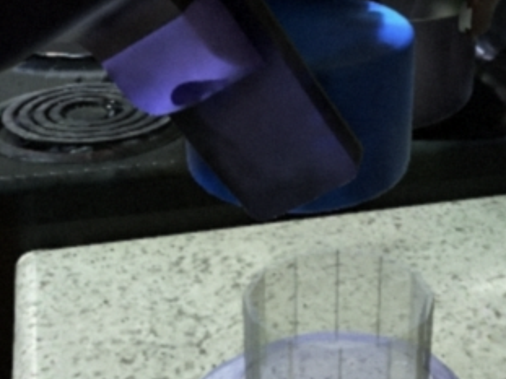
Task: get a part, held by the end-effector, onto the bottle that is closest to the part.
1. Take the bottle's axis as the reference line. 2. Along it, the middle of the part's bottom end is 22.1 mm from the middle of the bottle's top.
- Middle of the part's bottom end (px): (299, 160)
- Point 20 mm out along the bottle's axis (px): (340, 199)
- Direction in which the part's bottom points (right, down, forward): [-0.03, 0.87, 0.50]
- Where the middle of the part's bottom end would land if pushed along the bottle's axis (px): (299, 261)
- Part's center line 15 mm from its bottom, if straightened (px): (299, 85)
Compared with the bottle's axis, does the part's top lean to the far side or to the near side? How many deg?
4.2° to the near side
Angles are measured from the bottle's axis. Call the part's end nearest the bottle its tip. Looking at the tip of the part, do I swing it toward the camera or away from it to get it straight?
Toward
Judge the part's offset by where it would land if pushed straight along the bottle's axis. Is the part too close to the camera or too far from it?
Too far
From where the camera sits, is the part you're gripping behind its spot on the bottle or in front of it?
Behind
